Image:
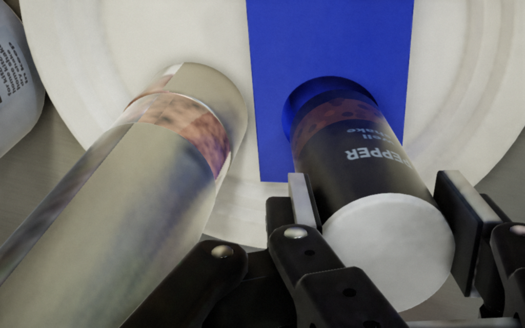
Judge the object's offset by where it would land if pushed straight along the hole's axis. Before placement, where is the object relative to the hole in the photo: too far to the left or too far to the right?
It's too far to the right.
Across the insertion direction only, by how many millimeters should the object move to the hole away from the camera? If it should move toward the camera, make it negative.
-1.1 mm
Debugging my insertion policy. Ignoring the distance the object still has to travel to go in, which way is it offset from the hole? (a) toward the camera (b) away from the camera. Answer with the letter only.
b
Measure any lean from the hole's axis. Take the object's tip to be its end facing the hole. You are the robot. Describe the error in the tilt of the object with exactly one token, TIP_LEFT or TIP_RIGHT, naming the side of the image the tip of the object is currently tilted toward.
TIP_LEFT
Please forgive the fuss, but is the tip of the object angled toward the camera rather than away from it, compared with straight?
No
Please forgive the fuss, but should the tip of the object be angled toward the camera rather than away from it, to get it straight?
Yes
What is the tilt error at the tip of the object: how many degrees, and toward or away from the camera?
7° away from the camera
